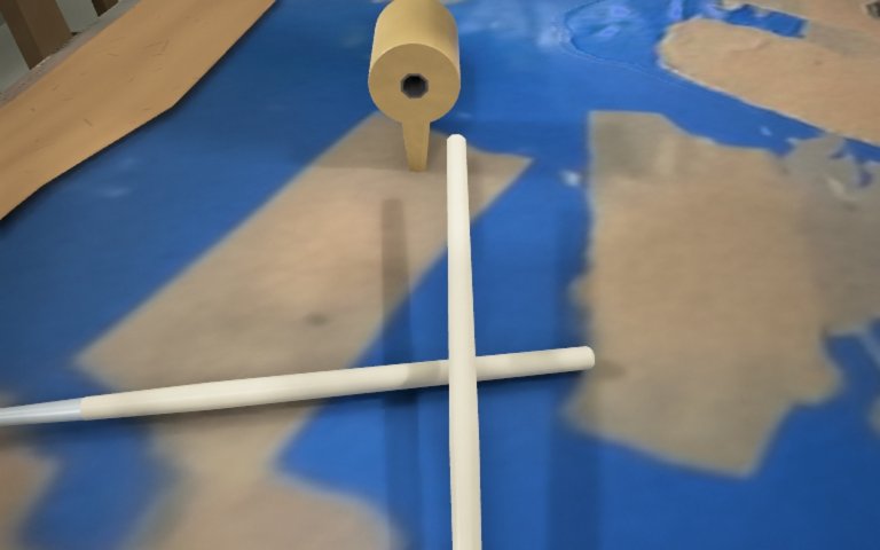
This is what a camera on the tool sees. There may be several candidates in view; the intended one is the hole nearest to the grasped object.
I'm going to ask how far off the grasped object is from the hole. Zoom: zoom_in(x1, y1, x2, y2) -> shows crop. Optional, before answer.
zoom_in(370, 50, 550, 230)
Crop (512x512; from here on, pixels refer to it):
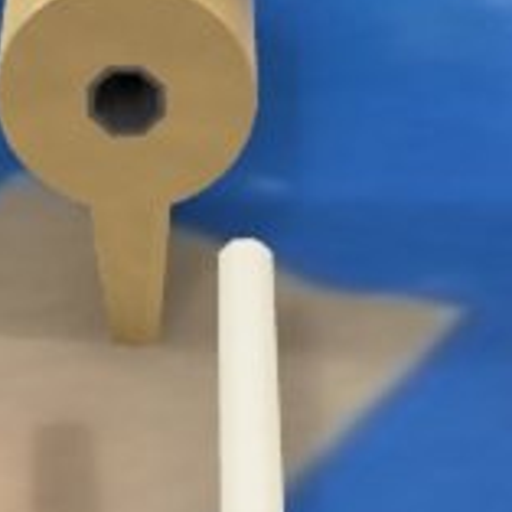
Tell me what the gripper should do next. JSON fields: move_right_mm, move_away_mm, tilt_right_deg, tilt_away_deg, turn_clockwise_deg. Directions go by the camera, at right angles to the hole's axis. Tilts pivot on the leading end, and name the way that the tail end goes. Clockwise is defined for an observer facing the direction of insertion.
{"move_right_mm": -14.1, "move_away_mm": -8.6, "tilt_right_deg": 0, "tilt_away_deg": -6, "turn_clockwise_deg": 0}
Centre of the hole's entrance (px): (126, 101)
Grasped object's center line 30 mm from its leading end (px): (249, 441)
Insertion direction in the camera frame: [0.00, -0.73, 0.69]
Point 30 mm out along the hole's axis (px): (119, 247)
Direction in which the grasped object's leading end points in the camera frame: [0.00, -0.79, 0.61]
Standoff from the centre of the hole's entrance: 19 mm
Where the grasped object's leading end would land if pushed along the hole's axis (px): (242, 164)
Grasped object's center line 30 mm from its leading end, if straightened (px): (250, 421)
